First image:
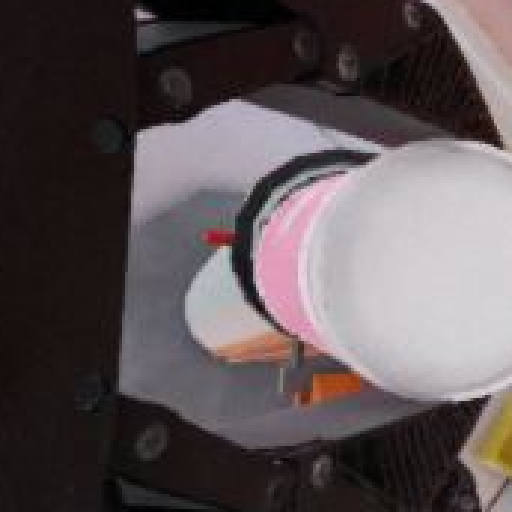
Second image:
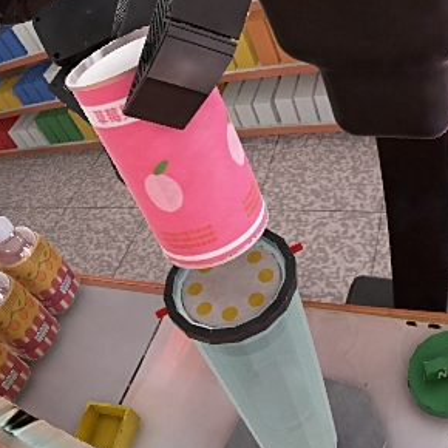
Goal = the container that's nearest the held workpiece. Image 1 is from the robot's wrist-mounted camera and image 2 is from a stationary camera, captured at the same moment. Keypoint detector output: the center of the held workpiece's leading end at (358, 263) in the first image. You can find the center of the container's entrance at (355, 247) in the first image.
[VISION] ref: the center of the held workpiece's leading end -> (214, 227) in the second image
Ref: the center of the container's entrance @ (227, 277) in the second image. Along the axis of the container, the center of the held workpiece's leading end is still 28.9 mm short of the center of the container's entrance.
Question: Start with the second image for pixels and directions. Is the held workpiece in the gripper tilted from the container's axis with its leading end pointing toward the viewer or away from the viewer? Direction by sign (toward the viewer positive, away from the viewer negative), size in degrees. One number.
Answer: 7.9
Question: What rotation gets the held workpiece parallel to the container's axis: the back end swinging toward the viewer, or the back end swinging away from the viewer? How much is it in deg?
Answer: Toward, 7.9°
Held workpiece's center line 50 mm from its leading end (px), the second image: (177, 151)
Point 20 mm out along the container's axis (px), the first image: (368, 240)
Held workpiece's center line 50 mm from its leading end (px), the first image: (396, 266)
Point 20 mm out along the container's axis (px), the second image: (216, 254)
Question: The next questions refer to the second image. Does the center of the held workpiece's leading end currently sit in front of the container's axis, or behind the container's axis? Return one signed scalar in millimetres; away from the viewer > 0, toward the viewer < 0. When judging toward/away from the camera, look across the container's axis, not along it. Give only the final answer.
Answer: 10.2
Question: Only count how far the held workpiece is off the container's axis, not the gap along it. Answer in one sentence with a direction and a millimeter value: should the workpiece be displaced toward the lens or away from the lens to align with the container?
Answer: It should be displaced 10.2 mm toward the lens.
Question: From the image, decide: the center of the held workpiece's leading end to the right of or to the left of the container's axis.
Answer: Right
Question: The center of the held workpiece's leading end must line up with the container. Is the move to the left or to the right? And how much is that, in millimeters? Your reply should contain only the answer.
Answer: Left, 5.1 mm
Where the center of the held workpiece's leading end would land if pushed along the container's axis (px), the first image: (338, 273)
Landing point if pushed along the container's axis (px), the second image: (229, 261)
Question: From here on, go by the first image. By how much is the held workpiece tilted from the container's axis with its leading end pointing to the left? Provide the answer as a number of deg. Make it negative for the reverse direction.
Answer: -0.7
